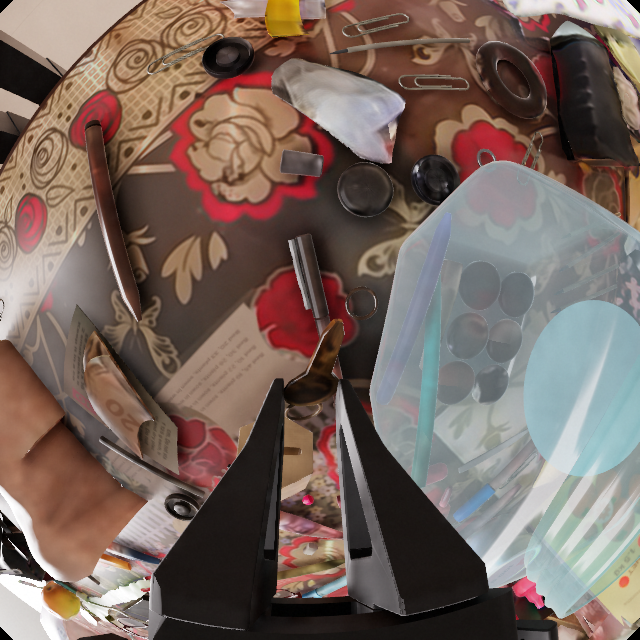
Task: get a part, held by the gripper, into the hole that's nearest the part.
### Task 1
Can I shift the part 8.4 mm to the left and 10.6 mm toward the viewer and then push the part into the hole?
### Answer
No. Tilt the part's tail end 5.6° to the left and 6.6° toward the viewer, pivoting on its leading end. Roll it 12.4° clockwise, as seen from its tail end. Then make that move, and guide it straight in.
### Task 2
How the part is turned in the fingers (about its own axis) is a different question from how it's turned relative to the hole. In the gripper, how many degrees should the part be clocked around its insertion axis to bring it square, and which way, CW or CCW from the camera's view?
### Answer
12.5° CW
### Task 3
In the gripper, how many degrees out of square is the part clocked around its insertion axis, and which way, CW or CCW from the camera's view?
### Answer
12.5° CCW
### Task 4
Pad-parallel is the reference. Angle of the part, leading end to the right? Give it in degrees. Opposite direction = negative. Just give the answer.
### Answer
-10.9
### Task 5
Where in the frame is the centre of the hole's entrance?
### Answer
(275, 450)
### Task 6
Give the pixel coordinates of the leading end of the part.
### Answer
(299, 419)
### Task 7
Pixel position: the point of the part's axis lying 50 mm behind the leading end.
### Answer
(333, 333)
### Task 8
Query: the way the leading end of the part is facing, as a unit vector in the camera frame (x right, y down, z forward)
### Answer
[-0.24, 0.74, 0.63]
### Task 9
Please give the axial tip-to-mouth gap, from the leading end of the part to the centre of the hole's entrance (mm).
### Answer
12.3 mm
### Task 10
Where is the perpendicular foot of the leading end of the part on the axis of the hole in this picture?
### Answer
(275, 440)
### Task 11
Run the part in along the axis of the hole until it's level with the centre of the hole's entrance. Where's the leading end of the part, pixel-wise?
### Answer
(297, 430)
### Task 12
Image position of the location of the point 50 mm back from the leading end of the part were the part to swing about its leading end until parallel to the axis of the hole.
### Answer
(315, 345)
